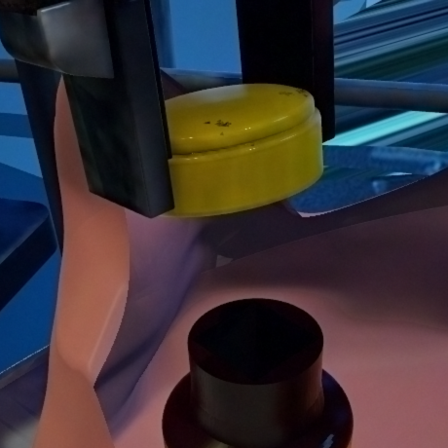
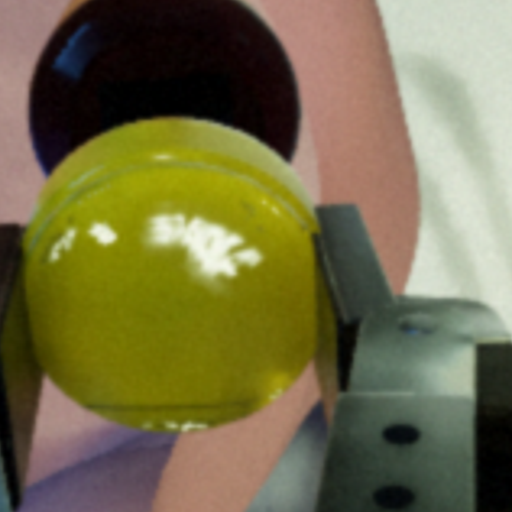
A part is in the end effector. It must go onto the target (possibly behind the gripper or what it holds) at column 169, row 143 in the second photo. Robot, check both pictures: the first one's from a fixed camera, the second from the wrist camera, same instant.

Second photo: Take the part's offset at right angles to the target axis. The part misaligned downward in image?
Yes

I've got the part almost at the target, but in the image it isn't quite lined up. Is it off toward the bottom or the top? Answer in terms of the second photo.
bottom

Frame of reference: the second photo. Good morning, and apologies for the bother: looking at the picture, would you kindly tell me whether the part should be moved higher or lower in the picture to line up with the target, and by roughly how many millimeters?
Higher, by 8.3 mm

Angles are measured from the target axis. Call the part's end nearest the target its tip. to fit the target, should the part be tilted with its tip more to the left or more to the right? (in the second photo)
left

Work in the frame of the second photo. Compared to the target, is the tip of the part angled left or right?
Right.

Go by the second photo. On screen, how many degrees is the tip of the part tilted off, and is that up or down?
13°, up

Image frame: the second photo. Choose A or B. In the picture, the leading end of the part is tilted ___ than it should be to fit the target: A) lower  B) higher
B

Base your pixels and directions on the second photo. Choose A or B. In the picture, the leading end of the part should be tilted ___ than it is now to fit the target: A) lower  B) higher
A
